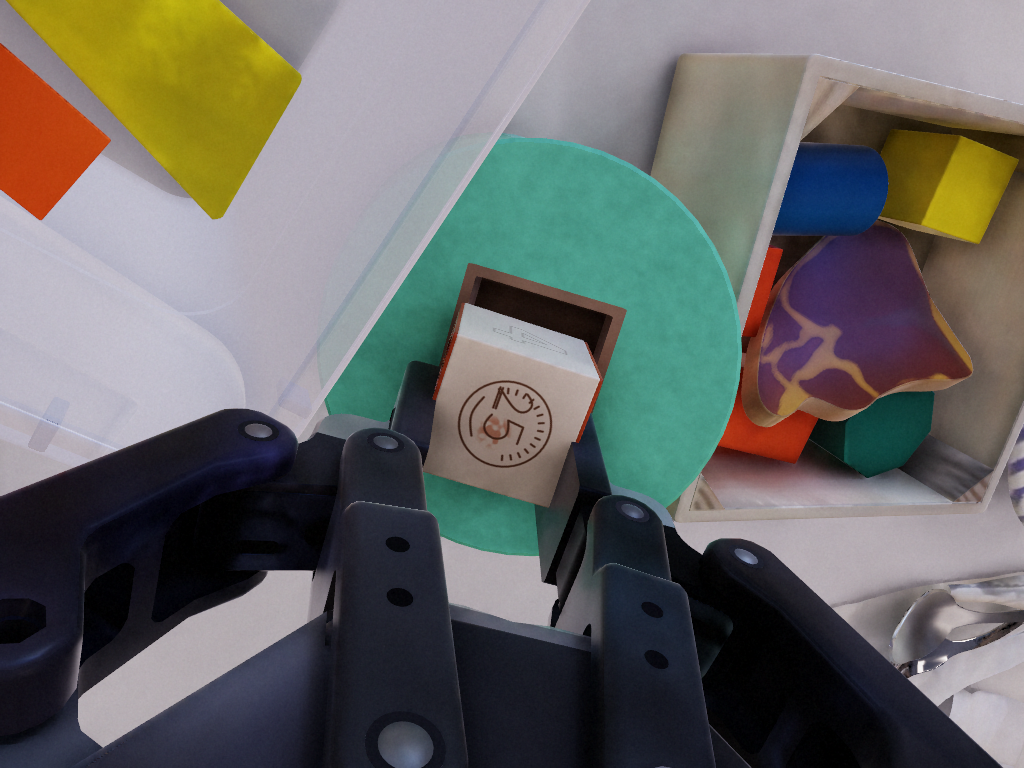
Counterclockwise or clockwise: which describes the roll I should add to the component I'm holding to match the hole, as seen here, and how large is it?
Counterclockwise, 2.6°.
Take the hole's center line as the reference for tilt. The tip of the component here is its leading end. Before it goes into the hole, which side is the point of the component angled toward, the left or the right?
It's angled toward the left.
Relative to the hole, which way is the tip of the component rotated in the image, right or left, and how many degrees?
Left, 5.7 degrees
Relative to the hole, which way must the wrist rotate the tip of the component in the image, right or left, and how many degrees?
Right, 5.7 degrees
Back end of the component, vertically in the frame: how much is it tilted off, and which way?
4.6°, down
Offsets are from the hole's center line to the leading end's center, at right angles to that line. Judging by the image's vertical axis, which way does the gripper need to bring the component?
Up
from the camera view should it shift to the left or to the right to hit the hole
to the right
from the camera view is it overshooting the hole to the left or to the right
to the left
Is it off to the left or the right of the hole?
left
